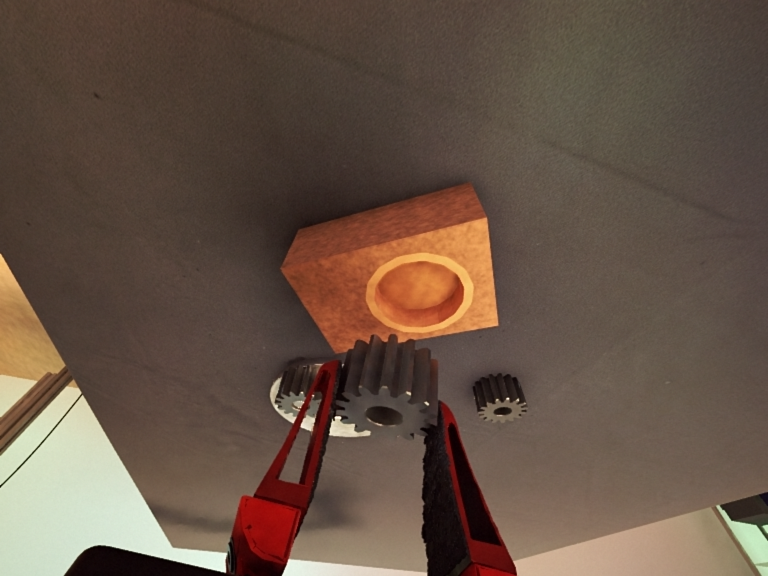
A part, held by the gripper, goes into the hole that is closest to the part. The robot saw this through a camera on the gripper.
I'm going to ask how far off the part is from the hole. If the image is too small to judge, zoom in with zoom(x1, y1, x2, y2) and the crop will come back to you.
zoom(270, 200, 510, 440)
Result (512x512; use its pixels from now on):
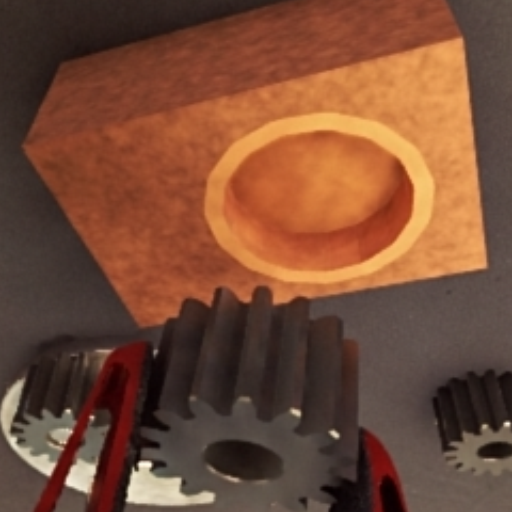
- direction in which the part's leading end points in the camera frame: [0.15, -0.64, 0.76]
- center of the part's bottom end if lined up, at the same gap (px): (327, 328)
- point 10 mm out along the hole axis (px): (319, 236)
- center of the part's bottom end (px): (260, 350)
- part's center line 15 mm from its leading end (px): (250, 412)
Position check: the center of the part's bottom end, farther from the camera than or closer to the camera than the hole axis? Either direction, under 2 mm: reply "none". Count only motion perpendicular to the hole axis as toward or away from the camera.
farther
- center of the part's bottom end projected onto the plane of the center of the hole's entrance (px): (261, 229)
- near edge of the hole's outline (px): (318, 129)
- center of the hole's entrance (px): (317, 207)
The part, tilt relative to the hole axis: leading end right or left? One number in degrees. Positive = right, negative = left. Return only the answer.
7
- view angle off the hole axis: 43°
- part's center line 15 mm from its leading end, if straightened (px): (259, 413)
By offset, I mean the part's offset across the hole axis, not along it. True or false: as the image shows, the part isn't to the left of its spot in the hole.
False
